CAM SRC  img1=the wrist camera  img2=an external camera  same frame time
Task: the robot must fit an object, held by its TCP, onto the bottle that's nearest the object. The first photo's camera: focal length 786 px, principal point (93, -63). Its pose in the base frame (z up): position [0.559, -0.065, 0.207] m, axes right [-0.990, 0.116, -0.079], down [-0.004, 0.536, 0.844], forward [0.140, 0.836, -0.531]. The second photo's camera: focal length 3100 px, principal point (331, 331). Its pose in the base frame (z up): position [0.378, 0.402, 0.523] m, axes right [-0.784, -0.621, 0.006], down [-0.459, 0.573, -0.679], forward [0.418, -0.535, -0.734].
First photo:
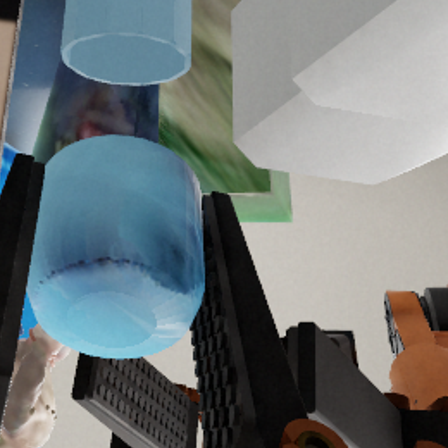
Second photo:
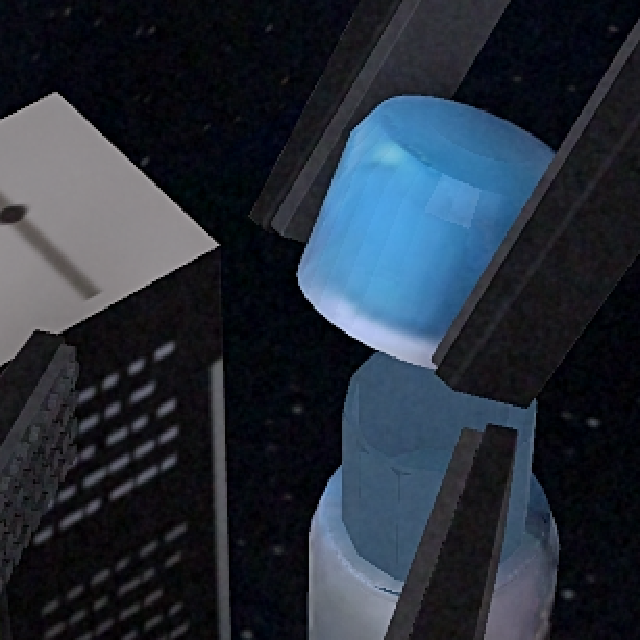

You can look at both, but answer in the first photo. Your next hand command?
Swing the object's back end 28 degrees to the far side, pivoting on its leading end. Shift the object 9 mm to the near side. Then slide it straight on.
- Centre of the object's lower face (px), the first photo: (119, 195)
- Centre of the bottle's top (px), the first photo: (126, 61)
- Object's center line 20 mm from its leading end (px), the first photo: (114, 267)
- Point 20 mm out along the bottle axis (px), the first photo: (121, 139)
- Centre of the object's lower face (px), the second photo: (410, 309)
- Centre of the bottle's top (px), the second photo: (440, 405)
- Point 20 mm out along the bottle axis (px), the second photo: (444, 325)
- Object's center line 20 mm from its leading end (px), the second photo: (453, 202)
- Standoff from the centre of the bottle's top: 31 mm
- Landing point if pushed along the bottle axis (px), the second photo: (406, 433)
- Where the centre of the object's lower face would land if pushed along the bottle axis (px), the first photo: (126, 74)
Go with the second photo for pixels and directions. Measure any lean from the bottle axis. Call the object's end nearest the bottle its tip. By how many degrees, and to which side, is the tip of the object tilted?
18° to the left
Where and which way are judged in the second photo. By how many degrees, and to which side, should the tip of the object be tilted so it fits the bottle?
18° to the right
